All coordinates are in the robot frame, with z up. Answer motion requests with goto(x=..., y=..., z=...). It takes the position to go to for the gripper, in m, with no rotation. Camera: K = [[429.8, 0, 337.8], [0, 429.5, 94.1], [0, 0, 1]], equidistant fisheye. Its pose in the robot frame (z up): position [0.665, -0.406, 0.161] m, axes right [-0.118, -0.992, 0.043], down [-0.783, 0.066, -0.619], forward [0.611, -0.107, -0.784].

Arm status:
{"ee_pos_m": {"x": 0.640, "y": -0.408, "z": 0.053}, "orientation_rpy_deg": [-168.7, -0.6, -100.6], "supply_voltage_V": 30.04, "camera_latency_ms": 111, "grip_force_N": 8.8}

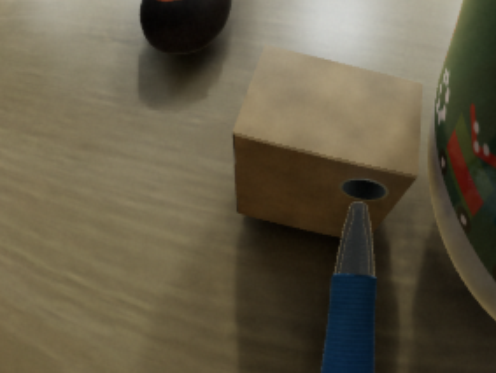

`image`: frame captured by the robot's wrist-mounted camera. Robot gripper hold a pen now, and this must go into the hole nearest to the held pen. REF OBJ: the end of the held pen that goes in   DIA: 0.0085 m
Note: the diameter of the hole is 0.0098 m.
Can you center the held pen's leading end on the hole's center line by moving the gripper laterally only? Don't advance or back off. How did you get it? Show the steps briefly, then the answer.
Now at {"x": 0.640, "y": -0.408, "z": 0.053}
Move by {"x": 0.000, "y": 0.000, "z": 0.004}
x: 0.640 + 0.000 = 0.640
y: -0.408 + 0.000 = -0.408
z: 0.053 + 0.004 = 0.057
=> goto(x=0.640, y=-0.408, z=0.057)
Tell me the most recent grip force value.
8.8 N
